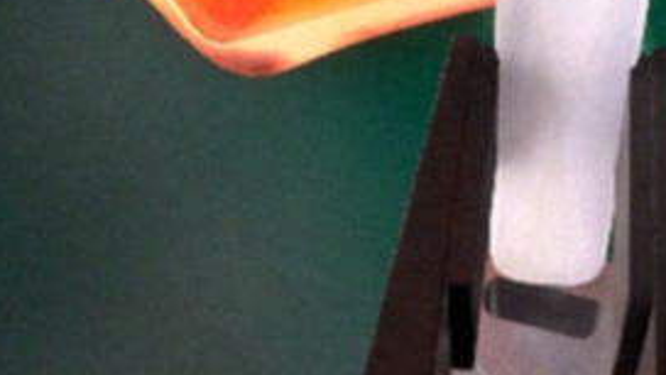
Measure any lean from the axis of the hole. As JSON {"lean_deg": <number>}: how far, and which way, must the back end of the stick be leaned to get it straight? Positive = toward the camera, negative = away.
{"lean_deg": 7}
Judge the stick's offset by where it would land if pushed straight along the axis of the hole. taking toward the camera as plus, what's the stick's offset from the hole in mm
-2.6 mm
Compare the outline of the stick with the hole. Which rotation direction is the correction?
Clockwise
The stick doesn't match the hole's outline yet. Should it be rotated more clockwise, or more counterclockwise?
It should be rotated more clockwise.
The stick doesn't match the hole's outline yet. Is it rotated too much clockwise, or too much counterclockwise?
It's rotated too much counterclockwise.
